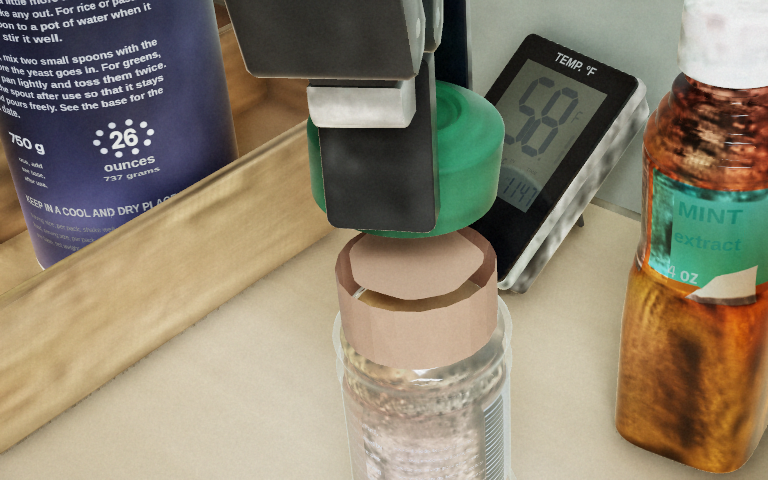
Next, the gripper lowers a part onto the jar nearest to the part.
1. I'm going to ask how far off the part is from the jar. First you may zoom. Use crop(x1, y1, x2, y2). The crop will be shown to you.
crop(220, 50, 550, 380)
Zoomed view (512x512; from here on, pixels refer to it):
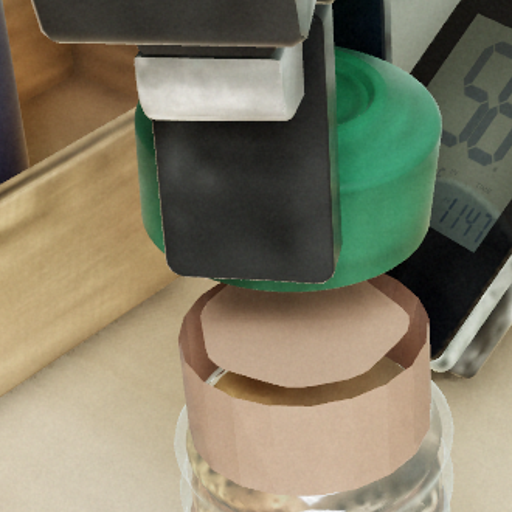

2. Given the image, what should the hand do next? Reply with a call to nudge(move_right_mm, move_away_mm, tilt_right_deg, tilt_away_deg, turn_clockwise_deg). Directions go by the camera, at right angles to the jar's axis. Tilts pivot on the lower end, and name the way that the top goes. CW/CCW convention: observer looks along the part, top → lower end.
nudge(1.0, -5.9, -5, 0, 0)

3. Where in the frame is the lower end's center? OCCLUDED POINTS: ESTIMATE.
(285, 211)

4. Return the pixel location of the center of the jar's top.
(300, 321)

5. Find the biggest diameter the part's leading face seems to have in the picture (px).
288

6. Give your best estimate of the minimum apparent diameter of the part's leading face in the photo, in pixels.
154

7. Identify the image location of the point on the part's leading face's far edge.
(280, 138)

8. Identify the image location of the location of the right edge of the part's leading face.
(429, 210)

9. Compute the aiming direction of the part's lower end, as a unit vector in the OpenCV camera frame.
[-0.01, 0.82, 0.57]

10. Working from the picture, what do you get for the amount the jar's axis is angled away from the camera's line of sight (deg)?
54

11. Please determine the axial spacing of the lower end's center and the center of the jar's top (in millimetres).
14.9
